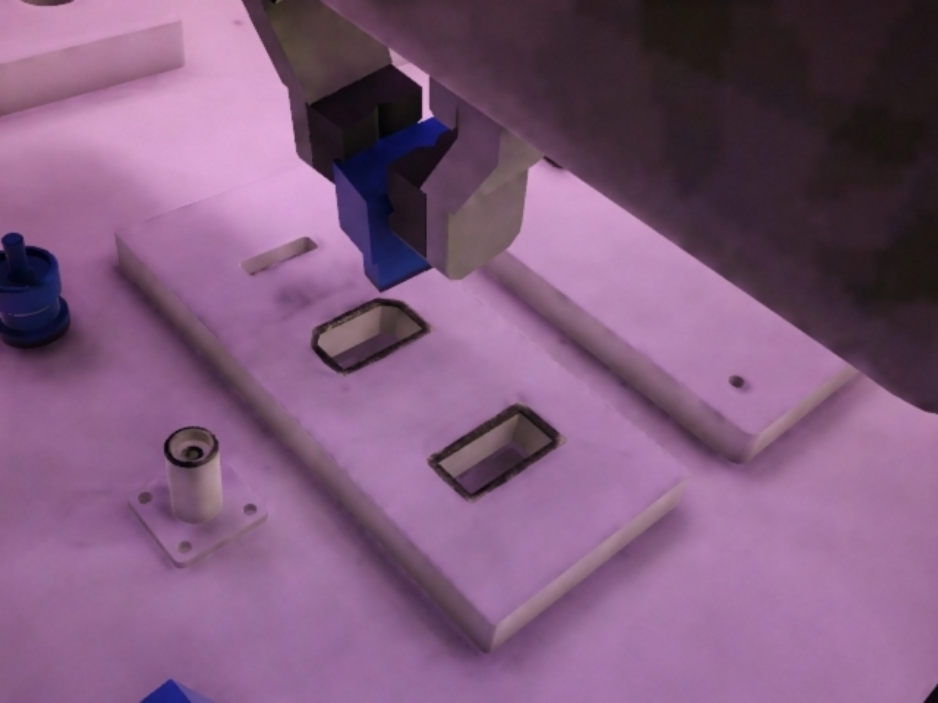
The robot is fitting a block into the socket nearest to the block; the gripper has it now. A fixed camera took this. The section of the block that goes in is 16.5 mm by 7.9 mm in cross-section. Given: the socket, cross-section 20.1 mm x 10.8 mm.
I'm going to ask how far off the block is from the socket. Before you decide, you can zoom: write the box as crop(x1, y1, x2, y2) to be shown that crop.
crop(240, 160, 520, 440)
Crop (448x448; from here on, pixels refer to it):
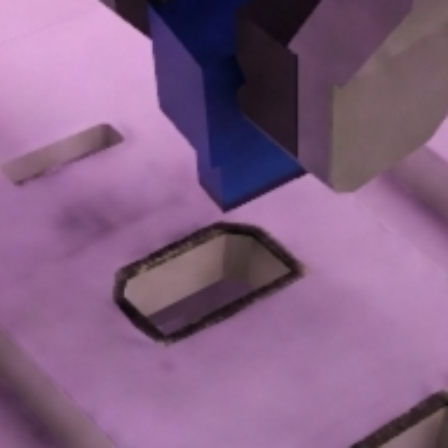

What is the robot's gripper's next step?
Tilt the block's top 6.2° right and 8.4° away from the camera, pivoting on its bottom. Roll it 7.3° counterclockwise, as seen from its top. Move the block 6.1 mm left and 6.2 mm towards the camera. Then push it straight in.

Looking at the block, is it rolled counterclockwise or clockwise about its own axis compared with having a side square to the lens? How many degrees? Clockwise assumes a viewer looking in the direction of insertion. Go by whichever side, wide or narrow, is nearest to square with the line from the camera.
Counterclockwise, 30.1°

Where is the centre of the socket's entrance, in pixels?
[204, 276]

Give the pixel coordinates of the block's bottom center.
[266, 165]

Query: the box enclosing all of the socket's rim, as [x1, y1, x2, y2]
[123, 230, 290, 332]

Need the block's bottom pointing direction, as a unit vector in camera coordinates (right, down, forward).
[-0.02, 0.61, 0.79]

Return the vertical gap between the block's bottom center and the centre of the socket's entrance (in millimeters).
13.2 mm

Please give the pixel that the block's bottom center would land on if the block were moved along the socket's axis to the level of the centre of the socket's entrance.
[257, 247]

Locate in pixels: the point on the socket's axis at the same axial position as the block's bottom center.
[211, 193]
